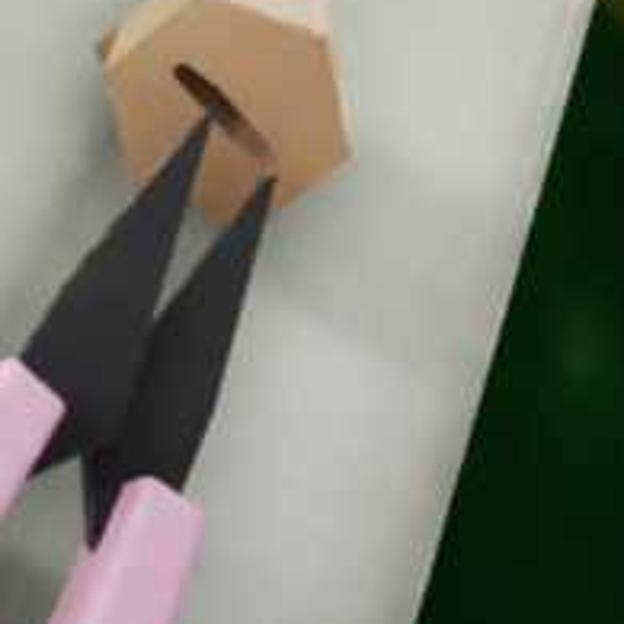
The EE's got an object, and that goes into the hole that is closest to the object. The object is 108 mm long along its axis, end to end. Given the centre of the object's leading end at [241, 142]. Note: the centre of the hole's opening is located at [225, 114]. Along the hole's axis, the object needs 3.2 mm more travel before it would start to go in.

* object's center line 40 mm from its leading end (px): [56, 507]
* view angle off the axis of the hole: 25 degrees
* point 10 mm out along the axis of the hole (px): [218, 159]
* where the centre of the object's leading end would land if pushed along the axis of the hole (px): [242, 128]
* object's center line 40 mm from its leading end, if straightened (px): [209, 385]

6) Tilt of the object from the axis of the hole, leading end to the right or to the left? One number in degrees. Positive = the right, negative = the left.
+16

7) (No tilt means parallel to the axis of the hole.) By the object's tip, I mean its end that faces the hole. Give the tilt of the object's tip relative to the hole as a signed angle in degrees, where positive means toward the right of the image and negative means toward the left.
+16°

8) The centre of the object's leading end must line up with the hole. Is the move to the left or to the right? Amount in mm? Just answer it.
left, 2.0 mm

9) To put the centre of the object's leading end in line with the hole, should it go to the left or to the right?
left

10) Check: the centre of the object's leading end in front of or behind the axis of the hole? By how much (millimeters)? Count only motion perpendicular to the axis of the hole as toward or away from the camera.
behind, 1.2 mm

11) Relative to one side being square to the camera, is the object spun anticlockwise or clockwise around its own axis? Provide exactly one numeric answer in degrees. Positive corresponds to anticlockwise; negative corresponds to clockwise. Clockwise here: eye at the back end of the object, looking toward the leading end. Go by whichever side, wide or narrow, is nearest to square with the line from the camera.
-26

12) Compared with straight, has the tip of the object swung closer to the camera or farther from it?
closer

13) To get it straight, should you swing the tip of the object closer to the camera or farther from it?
farther
